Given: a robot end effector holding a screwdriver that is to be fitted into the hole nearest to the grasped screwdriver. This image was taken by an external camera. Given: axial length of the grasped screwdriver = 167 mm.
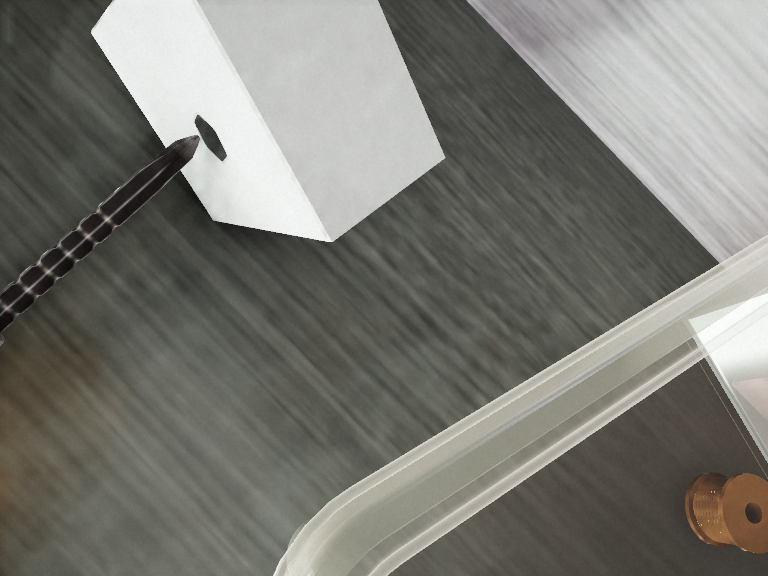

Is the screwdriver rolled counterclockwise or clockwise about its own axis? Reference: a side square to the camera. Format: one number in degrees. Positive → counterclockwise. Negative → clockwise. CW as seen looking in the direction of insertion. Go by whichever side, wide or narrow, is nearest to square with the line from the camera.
-20
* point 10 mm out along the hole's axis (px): (171,161)
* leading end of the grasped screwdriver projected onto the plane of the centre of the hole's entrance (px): (206,131)
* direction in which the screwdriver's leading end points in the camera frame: [0.68, -0.71, 0.19]
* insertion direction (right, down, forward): [0.72, -0.59, 0.37]
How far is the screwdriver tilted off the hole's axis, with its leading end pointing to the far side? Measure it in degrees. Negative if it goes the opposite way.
-8
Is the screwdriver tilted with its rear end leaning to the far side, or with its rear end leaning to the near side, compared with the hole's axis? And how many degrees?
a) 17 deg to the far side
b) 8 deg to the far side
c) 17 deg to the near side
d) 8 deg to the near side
b
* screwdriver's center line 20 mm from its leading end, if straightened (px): (116,185)
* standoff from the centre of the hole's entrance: 2.1 mm
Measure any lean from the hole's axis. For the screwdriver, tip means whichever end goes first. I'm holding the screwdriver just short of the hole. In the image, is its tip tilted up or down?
Up
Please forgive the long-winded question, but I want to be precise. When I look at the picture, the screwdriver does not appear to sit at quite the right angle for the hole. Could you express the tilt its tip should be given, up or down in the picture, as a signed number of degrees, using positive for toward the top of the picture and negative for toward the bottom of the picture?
-10°
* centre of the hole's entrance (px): (210,138)
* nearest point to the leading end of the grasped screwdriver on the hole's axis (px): (202,143)
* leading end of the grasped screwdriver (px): (198,136)
